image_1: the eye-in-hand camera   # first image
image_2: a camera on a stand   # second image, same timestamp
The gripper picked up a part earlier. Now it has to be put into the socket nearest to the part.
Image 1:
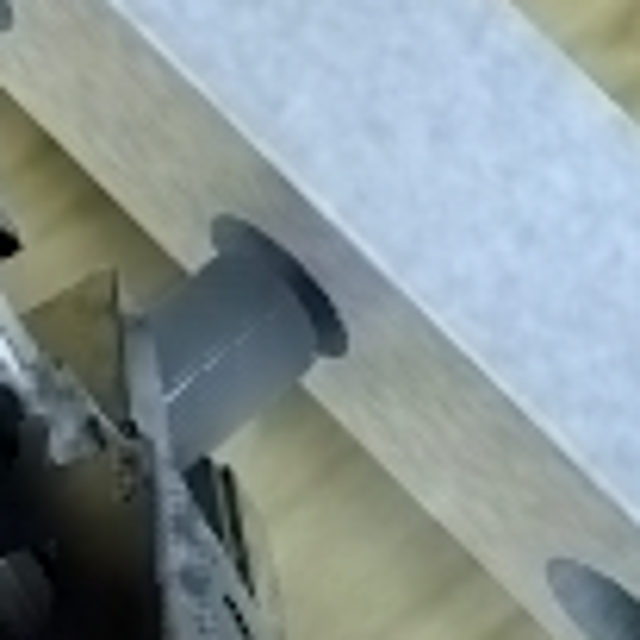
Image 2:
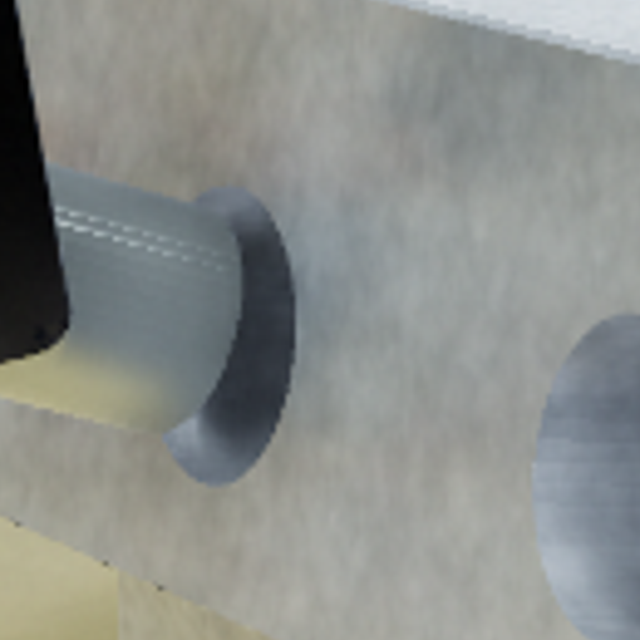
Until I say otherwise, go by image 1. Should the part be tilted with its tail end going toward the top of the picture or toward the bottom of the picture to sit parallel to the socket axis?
down
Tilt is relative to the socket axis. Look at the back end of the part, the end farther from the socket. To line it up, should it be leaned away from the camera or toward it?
Away
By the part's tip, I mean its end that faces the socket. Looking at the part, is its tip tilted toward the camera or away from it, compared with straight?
away
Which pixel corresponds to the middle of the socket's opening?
(277, 287)
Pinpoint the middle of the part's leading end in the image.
(266, 309)
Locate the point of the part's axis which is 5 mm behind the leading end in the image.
(220, 347)
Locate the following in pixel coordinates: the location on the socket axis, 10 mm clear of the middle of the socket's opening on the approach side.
(186, 376)
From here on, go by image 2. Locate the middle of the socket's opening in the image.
(220, 335)
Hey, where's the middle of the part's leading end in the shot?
(188, 324)
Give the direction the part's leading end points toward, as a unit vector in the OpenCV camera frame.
[0.86, 0.23, 0.46]
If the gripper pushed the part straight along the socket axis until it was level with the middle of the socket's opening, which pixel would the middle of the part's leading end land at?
(227, 326)
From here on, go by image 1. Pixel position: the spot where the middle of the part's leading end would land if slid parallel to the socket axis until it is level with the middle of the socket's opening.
(285, 291)
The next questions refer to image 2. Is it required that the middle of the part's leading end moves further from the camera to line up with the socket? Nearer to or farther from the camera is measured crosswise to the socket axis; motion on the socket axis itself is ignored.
yes
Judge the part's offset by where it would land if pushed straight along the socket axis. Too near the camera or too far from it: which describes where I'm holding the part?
Too near the camera.
